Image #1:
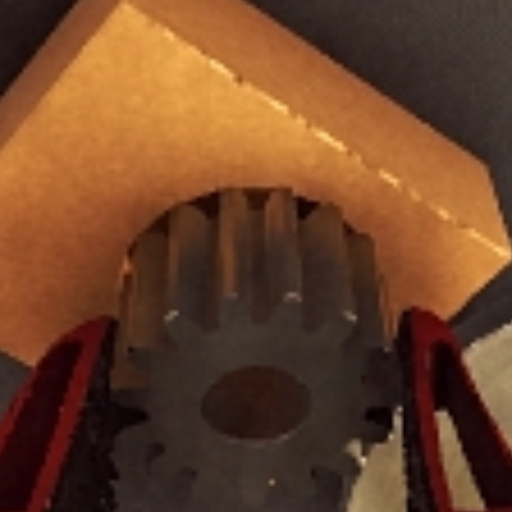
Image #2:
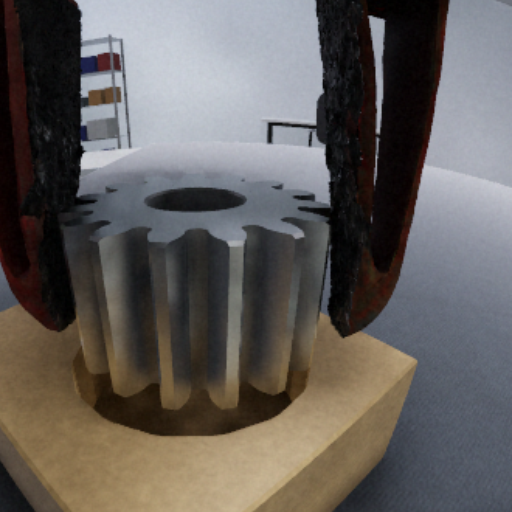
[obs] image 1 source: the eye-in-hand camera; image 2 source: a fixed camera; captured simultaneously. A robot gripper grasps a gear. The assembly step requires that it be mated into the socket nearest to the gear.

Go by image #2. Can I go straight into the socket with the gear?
Not yet. Move the gear 1 mm left and 3 mm to the near side. Then guide it straight in.
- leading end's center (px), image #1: (254,288)
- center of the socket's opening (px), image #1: (248,294)
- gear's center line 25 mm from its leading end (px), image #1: (257,405)
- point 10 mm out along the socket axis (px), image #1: (249,337)
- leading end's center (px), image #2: (198,334)
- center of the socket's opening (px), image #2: (190,352)
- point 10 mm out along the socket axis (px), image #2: (189,303)
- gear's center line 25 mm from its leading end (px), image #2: (195,200)
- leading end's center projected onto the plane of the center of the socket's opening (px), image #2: (198,344)
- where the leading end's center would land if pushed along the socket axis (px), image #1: (253,279)

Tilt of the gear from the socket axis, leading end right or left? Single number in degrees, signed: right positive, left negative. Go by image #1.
-1
